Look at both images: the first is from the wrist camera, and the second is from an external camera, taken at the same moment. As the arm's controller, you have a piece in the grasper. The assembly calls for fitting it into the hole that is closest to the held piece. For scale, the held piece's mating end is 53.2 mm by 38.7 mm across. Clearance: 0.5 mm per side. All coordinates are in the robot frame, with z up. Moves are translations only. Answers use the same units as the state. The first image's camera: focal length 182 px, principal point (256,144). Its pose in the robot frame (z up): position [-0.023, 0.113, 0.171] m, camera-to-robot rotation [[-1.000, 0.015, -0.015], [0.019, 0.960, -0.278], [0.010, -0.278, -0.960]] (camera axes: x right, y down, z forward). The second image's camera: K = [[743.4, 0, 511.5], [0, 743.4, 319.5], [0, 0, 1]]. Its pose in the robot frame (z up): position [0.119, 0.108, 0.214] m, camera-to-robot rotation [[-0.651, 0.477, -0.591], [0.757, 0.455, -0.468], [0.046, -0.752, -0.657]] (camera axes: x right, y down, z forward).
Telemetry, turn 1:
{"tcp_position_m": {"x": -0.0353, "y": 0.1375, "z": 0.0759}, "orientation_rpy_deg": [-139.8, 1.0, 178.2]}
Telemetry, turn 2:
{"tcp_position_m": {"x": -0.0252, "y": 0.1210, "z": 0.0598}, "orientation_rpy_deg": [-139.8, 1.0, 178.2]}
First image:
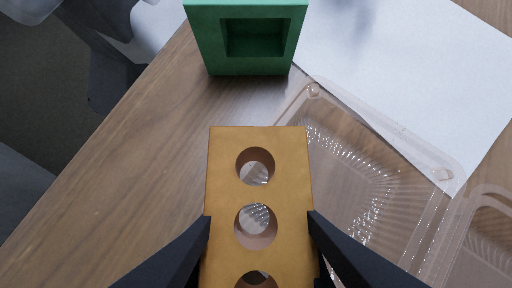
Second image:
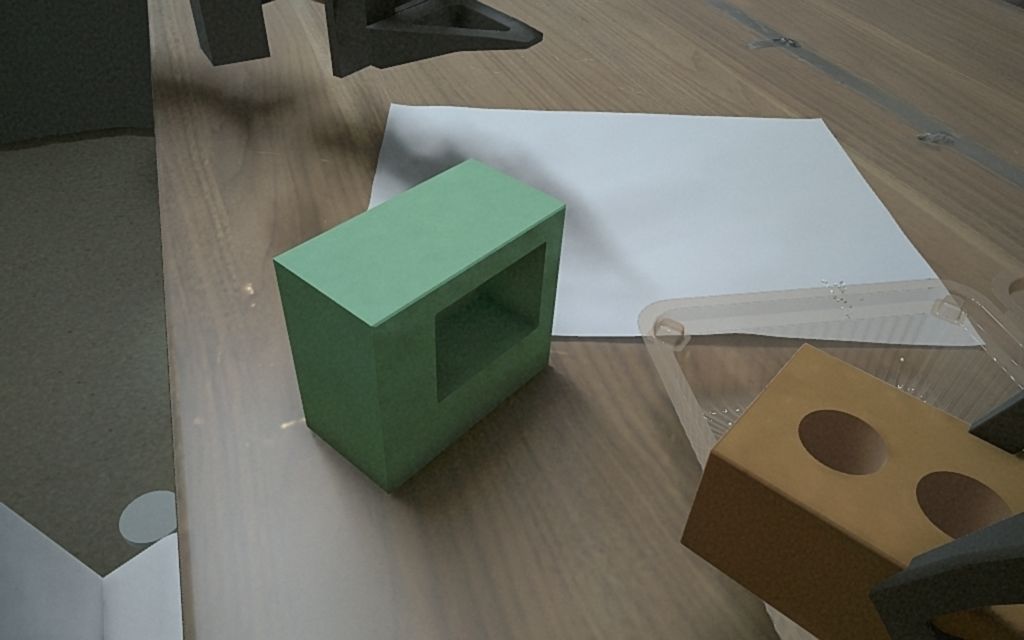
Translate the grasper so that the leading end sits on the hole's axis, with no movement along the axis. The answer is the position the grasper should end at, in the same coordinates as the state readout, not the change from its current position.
{"x": -0.0257, "y": 0.1210, "z": 0.0472}
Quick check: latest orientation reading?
[-139.8, 1.0, 178.2]
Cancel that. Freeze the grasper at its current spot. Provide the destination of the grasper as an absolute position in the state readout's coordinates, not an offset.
{"x": -0.0252, "y": 0.1210, "z": 0.0598}
